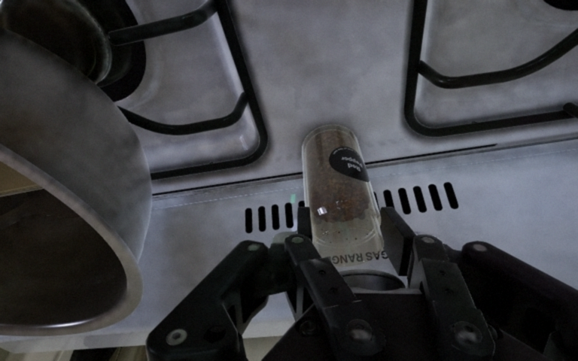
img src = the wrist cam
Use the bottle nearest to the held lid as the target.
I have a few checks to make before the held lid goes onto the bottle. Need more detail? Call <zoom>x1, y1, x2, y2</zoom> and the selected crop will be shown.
<zoom>240, 180, 420, 360</zoom>
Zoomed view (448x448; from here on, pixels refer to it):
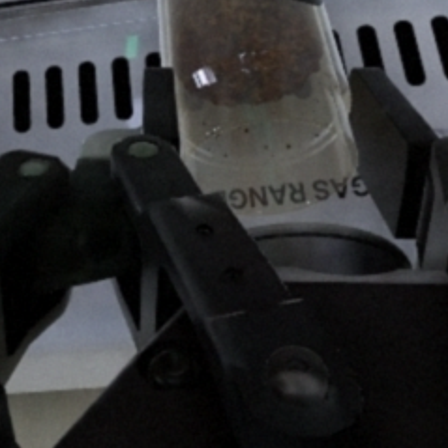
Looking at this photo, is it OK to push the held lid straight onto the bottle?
Yes. It's lined up and straight, so push it straight on.
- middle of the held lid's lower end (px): (286, 281)
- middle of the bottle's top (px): (267, 170)
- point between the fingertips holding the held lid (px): (257, 103)
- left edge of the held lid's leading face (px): (169, 291)
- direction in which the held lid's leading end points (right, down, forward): [0.02, -0.69, 0.73]
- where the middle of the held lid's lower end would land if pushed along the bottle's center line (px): (267, 171)
